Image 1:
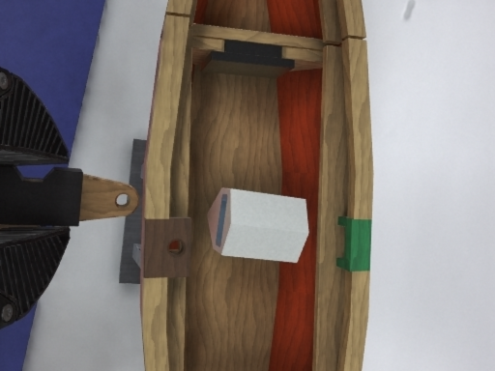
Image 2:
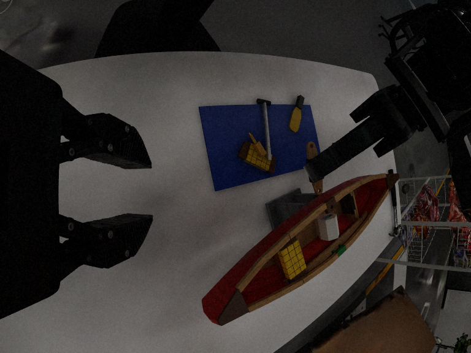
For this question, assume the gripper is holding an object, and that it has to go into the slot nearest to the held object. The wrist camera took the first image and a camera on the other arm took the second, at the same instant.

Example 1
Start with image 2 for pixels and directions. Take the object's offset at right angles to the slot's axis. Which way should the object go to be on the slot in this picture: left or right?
right
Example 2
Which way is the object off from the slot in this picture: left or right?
left
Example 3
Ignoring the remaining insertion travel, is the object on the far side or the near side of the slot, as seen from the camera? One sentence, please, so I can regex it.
It is on the far side.
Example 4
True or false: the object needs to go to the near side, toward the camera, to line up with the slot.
True
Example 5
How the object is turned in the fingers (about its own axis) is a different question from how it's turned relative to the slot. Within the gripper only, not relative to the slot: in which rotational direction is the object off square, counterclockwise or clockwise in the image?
Clockwise
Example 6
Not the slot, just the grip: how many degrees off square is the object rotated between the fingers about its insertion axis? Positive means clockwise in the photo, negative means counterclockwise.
12°
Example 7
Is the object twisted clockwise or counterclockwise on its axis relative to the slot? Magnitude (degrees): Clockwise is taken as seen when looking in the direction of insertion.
9° clockwise
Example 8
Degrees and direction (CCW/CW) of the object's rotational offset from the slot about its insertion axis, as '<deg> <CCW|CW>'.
9 CW
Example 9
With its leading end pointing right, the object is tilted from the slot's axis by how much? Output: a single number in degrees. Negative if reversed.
-2
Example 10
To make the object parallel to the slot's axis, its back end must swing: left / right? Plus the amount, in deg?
2° left
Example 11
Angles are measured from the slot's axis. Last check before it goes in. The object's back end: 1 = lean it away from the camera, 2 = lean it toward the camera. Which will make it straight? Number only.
1
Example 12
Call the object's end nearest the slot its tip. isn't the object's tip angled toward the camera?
no
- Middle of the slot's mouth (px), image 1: (221, 220)
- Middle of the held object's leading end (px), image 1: (138, 200)
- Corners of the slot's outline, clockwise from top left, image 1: (222, 198), (226, 199), (220, 242), (216, 239)
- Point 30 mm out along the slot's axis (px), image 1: (150, 211)
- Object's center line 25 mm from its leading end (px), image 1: (76, 197)
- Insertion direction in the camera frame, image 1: [0.95, 0.14, 0.29]
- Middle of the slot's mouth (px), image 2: (327, 216)
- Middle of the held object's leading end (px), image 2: (319, 194)
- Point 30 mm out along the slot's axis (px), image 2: (323, 198)
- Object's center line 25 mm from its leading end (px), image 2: (316, 179)
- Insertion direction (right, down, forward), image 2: [0.25, 0.97, 0.08]
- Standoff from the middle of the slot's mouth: 34.8 mm
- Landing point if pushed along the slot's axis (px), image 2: (323, 215)
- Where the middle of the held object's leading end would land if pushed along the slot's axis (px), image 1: (216, 210)
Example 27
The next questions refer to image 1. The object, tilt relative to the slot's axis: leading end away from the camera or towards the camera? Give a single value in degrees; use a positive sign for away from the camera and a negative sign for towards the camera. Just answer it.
+7
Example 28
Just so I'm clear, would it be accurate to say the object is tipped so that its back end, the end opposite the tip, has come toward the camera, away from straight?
Yes
